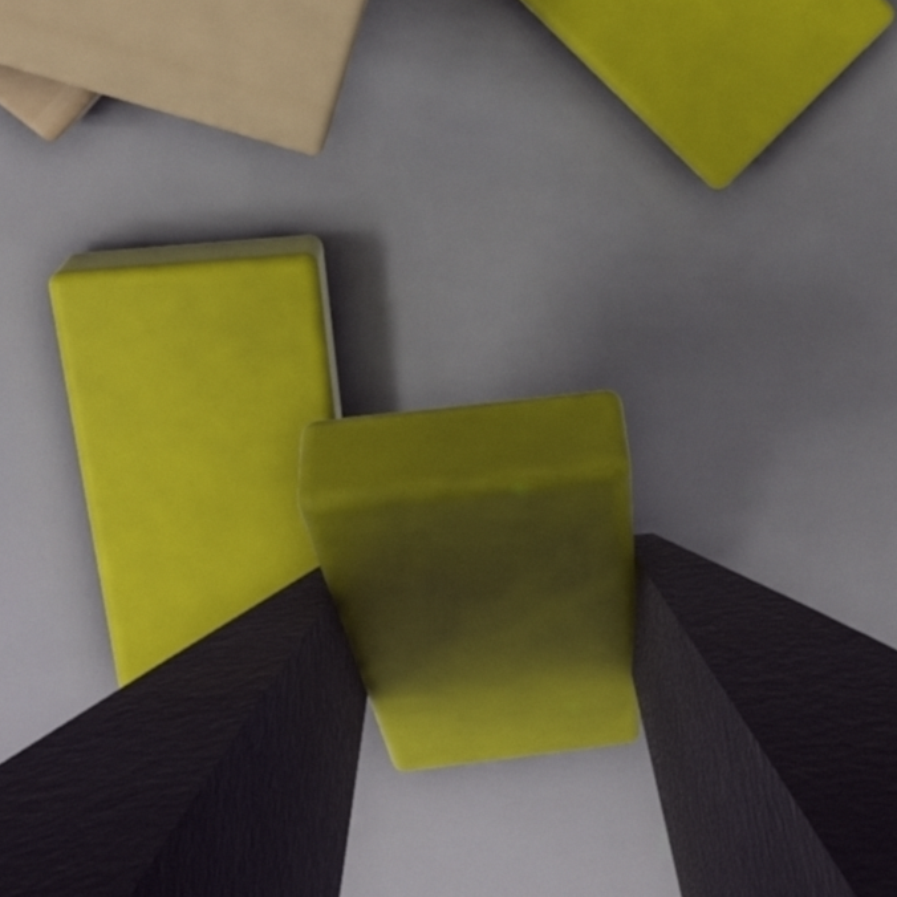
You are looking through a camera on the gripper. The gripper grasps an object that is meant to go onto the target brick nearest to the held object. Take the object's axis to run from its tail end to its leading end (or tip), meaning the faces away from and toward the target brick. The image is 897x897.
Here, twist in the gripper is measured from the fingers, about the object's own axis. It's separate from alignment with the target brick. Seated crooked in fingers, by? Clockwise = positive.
-2°
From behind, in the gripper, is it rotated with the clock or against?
against
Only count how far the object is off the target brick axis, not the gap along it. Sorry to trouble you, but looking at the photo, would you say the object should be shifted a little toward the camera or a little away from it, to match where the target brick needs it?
away
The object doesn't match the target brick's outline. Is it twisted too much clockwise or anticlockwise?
anticlockwise
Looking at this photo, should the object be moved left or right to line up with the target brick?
It should be moved left.
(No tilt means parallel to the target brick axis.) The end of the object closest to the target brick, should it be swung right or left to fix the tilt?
It should be swung right.
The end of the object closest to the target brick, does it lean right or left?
It leans left.
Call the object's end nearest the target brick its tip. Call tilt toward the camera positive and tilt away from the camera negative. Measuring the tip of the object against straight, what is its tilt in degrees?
+29°
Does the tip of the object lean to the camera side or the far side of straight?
It leans to the camera side, by 29°.
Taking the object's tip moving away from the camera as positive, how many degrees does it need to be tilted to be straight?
29°
